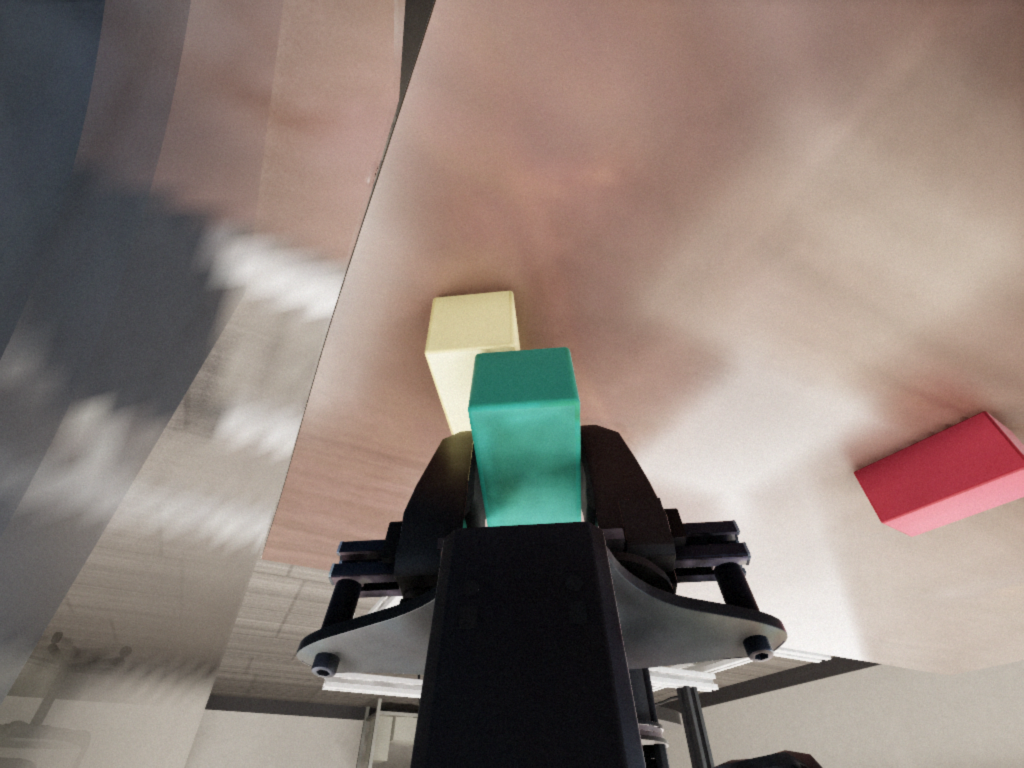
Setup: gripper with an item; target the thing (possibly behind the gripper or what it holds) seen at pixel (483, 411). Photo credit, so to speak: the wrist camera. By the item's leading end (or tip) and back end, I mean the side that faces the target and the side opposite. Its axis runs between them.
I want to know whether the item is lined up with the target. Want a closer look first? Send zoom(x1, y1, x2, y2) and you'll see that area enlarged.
zoom(420, 220, 750, 550)
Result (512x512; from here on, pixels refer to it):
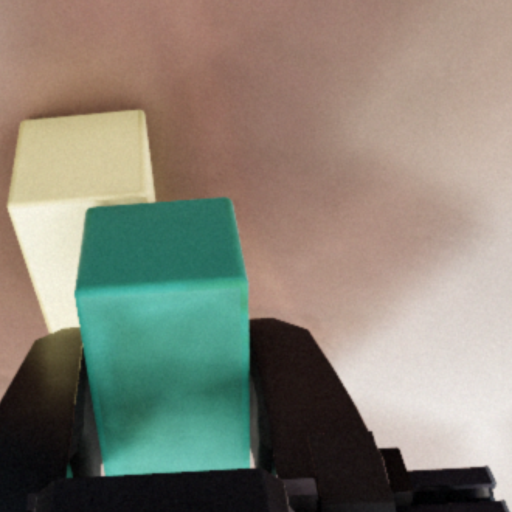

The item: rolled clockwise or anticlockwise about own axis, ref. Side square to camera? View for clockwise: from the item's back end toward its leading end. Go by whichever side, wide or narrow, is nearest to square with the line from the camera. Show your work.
Across its leading end, its midline runs from x=102, y=325 to x=235, y=316
Square to the camera, that would run from x=101, y=323 to x=235, y=317
So it's rolled about 2° anticlockwise
Final answer: Anticlockwise

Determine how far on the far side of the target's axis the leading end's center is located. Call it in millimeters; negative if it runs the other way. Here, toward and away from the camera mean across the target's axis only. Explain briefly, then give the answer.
Leading end at x=168, y=320, target at x=98, y=296
Gap along the axis ≈ 9.0 mm
Pushed straight on, it lands at x=167, y=289
Its miss has a component of 7.5 px nearer to the camera
Scale that way ≈ 2.82 px/mm
Offset = 7.5 / 2.82 = 2.7 mm
Final answer: -2.7

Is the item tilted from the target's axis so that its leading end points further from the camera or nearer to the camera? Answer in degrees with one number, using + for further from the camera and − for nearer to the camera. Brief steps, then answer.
If it were straight, the item would be seen about 52° from end-on
It's seen about 39° from end-on
Its back end leans 52 - 39 = 13° nearer to the camera, so its leading end points further from the camera
Final answer: 13

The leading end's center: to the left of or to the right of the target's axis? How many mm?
15.5 mm right

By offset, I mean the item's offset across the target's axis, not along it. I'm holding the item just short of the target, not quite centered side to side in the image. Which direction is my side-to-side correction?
Leftward.
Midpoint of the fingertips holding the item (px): x=169, y=350
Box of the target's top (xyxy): [4, 192, 172, 375]
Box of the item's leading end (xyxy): [84, 193, 237, 423]
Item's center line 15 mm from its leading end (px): x=170, y=367
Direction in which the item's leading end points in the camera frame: [0.00, -0.55, 0.83]
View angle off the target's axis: 51°
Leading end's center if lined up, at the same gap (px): x=97, y=328
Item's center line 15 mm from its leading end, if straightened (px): x=170, y=379
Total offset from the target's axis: 15.7 mm
